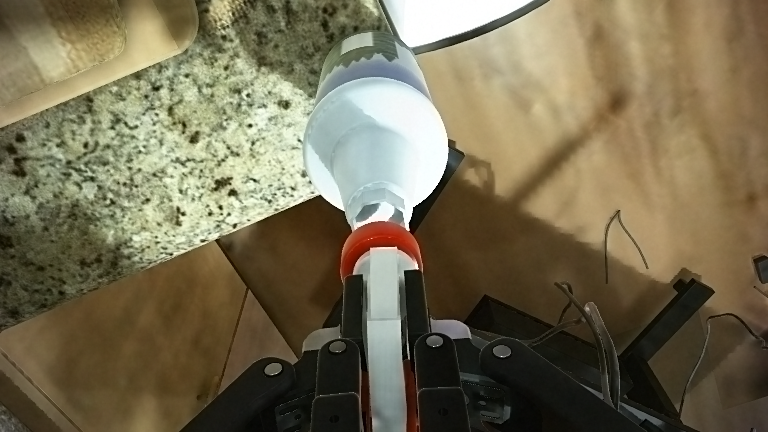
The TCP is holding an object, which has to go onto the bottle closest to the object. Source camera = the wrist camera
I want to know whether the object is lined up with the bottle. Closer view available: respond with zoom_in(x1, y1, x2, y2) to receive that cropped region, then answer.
zoom_in(200, 52, 580, 432)
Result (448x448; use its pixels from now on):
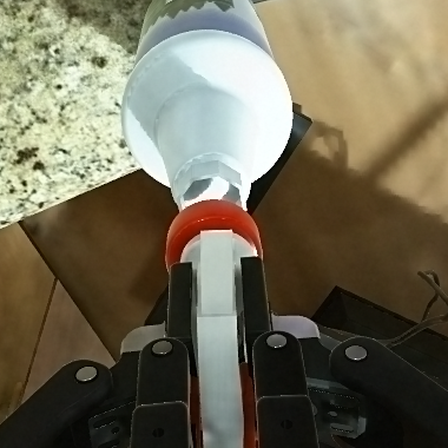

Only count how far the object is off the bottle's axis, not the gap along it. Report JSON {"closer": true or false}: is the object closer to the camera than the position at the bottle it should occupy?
{"closer": false}

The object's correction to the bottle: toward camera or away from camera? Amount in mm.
Toward camera, 2.2 mm.

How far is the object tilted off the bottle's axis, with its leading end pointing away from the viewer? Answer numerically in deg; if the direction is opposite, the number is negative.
8

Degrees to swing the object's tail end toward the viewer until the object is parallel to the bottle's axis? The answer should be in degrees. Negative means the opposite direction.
-8

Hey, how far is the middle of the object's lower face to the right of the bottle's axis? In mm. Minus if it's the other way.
-0.1
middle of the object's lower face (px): (213, 242)
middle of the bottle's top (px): (211, 204)
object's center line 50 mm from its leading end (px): (217, 313)
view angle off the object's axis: 24°
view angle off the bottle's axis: 29°
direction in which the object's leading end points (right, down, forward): [-0.03, -0.35, 0.94]
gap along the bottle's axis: 23.7 mm
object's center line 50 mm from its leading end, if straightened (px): (218, 333)
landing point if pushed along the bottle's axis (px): (211, 209)
